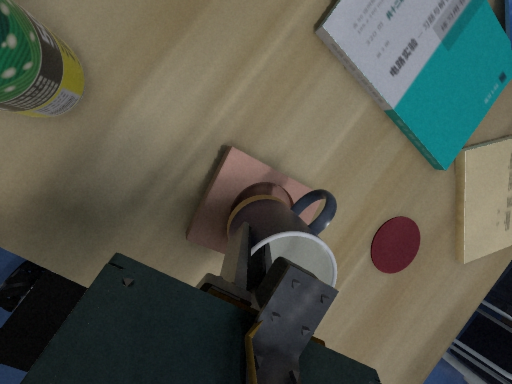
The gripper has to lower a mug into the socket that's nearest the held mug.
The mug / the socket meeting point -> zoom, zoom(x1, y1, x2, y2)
zoom(190, 170, 330, 310)
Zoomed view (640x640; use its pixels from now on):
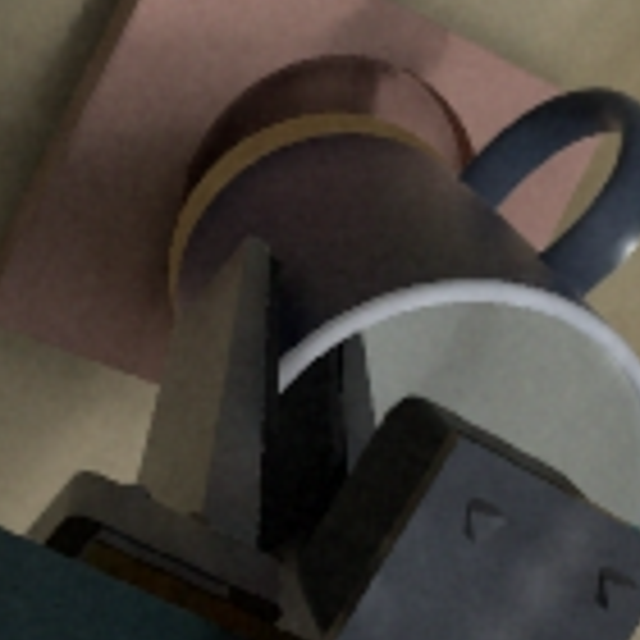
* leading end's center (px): (326, 264)
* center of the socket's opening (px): (335, 210)
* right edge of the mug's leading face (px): (478, 256)
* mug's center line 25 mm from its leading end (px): (348, 307)
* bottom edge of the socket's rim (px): (334, 358)
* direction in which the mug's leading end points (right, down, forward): [-0.17, -0.25, 0.95]
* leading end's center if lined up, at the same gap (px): (344, 217)
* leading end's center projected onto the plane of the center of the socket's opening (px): (319, 255)

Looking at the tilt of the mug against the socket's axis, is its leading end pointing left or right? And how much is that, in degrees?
right, 6°

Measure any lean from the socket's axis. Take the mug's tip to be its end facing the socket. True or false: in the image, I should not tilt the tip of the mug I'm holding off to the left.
False

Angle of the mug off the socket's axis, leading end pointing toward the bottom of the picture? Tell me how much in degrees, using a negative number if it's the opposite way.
-4

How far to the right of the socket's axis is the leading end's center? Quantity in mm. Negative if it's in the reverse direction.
-4.3

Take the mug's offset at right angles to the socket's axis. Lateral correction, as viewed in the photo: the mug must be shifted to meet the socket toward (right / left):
Right

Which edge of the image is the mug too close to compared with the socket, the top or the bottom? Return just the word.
bottom

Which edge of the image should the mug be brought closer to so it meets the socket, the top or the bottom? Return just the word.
top
